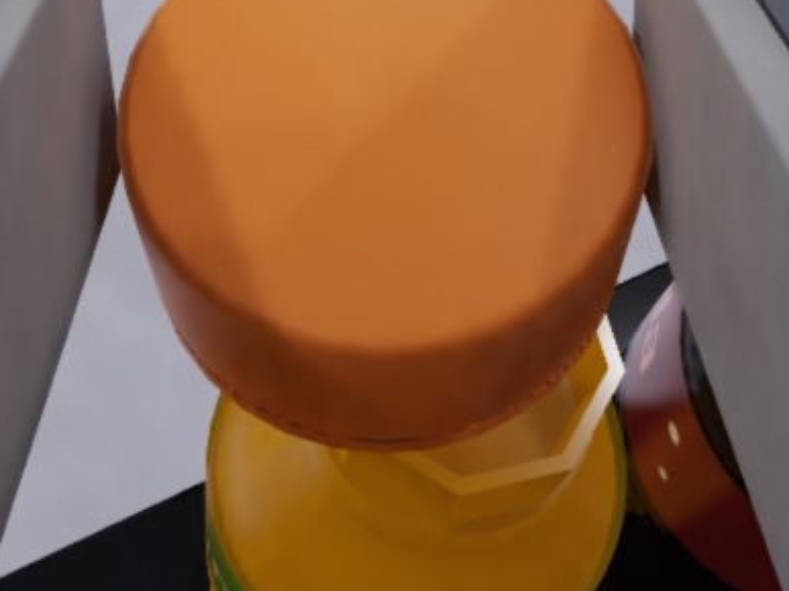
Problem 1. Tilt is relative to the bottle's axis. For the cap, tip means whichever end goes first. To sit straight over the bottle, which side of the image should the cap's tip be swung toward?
Left
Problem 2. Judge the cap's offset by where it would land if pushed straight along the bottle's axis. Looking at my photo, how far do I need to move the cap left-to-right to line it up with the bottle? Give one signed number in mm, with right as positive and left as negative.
+10.0 mm
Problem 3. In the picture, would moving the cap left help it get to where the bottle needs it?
No
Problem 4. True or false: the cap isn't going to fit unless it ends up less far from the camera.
False
